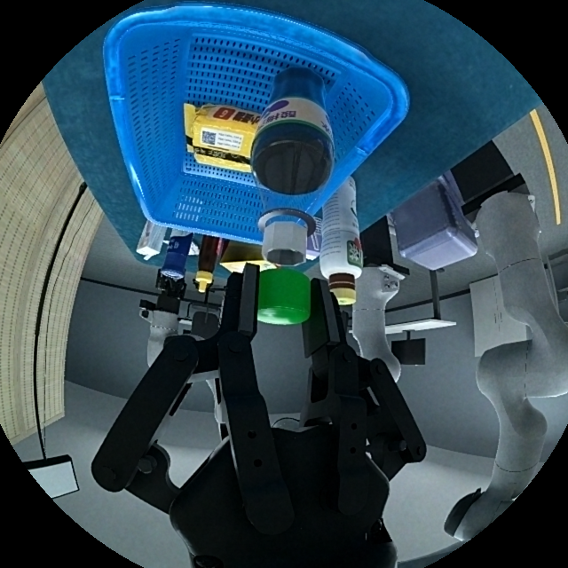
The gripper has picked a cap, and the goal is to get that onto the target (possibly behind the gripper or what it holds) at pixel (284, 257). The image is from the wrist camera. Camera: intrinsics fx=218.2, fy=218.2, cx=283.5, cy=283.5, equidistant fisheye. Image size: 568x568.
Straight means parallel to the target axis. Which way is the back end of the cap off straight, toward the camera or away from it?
Toward the camera, by 9°.
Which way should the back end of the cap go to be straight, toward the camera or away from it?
Away from the camera, by 9°.
